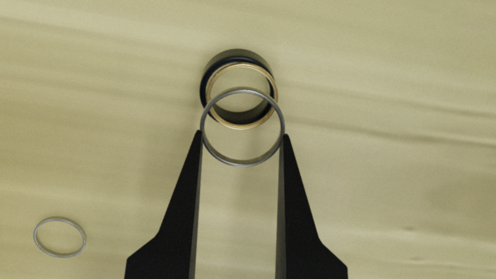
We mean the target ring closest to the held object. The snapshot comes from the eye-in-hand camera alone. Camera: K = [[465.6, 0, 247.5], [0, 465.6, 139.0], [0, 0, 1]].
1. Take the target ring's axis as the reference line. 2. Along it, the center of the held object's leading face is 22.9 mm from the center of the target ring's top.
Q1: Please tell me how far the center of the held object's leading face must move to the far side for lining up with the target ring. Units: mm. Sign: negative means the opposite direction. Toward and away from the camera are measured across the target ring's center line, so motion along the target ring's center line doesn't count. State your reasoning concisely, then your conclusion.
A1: Leading end at (242, 125), target ring at (242, 98)
Gap along the axis ≈ 22.9 mm
Pushed straight on, it lands at (240, 89)
Its miss has a component of 8.8 px to the near side
Scale that way ≈ 3.13 px/mm
Offset = 8.8 / 3.13 = 2.8 mm
=> 2.8
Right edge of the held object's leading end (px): (284, 124)
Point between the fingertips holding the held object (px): (242, 129)
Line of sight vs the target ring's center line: 24 deg
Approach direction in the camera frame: [-0.03, -0.49, 0.87]
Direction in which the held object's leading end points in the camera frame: [-0.01, -0.42, 0.91]
